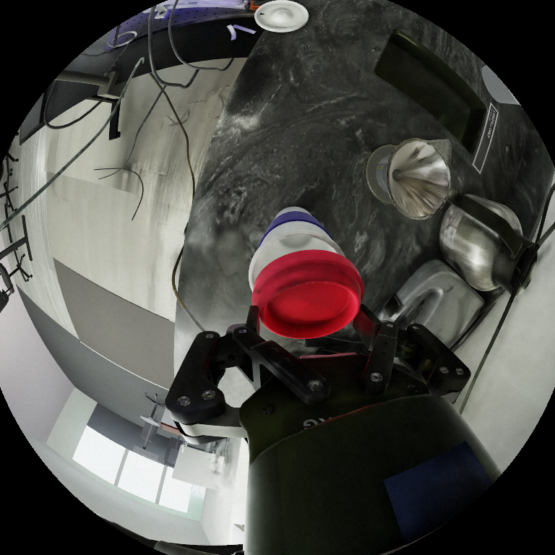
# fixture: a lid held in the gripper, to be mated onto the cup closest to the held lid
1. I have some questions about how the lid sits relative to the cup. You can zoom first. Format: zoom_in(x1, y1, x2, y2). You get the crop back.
zoom_in(170, 200, 390, 420)
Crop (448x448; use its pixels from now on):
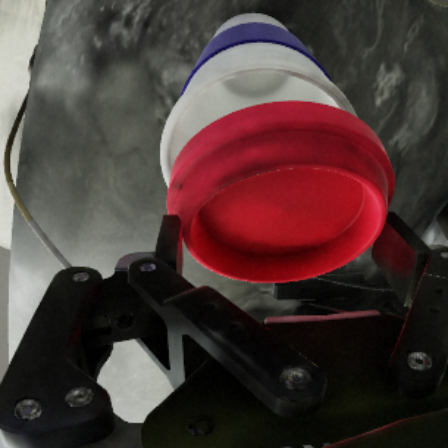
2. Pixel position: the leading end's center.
[280, 188]
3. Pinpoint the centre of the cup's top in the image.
[263, 163]
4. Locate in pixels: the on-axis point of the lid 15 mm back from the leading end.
[284, 217]
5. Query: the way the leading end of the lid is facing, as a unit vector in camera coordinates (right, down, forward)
[-0.02, -0.71, 0.71]
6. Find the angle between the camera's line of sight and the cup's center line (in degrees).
31 deg
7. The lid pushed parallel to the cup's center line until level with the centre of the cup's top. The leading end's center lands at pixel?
[277, 171]
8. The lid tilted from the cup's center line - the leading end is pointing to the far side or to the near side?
Near side
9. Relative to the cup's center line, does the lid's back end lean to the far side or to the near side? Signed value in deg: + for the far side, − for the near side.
15
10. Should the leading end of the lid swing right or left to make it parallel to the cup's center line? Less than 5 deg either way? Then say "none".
none
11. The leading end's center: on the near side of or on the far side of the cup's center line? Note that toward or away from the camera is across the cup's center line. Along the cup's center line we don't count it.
Far side
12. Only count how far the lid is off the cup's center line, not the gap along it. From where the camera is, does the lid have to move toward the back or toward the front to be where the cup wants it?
front
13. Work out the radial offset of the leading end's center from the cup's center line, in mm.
7.6 mm
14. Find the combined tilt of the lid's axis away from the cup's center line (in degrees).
15 deg
